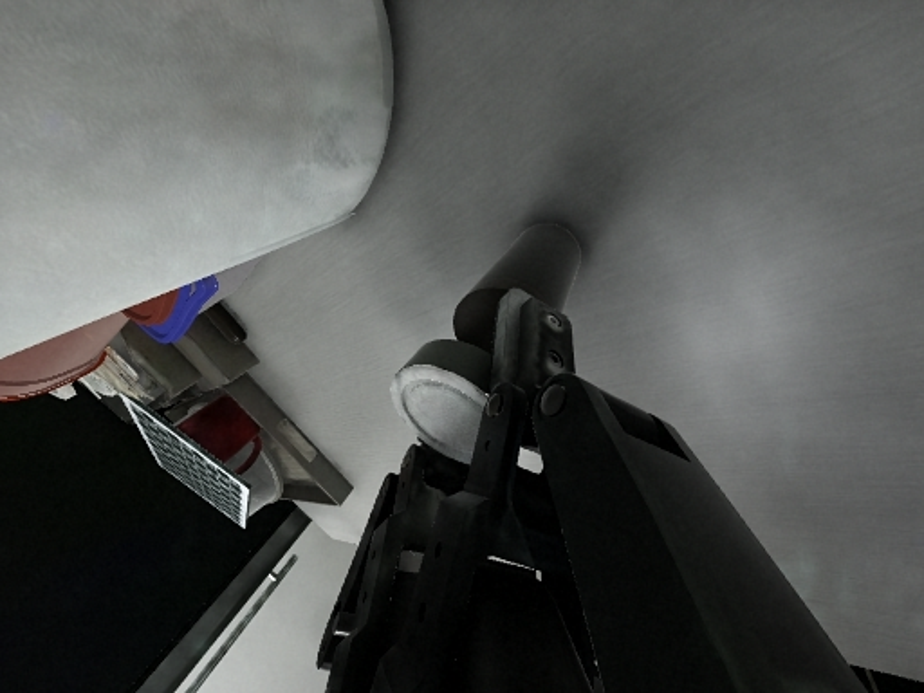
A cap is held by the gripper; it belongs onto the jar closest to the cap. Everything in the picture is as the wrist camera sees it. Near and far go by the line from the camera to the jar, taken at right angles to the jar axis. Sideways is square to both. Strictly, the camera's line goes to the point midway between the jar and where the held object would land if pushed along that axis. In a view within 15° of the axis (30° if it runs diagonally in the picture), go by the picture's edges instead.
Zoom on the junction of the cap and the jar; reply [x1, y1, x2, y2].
[360, 240, 590, 470]
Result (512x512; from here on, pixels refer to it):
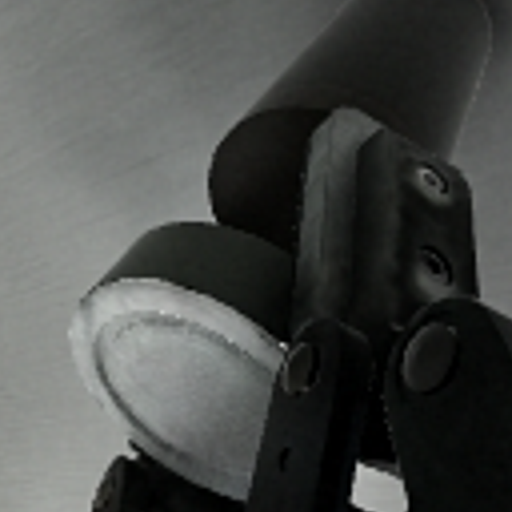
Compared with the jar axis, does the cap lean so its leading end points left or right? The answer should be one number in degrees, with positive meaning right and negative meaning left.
+1
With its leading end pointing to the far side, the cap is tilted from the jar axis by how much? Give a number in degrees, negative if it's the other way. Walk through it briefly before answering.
Leading end at [238, 337]
10 mm back along its center line: [205, 388]
If it were straight, that would be at [209, 386]
The difference has a component of 3.3 px to the far side
At about 4.47 px/mm, that's 3.3 / 4.47 = 0.7 mm
Its back end leans asin(0.7 / 10) = 4° that way, so its leading end points to the near side
Answer: -4
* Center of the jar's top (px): [310, 211]
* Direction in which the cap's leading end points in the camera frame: [0.45, -0.59, 0.68]
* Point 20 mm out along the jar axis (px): [270, 278]
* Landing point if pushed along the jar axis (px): [311, 214]
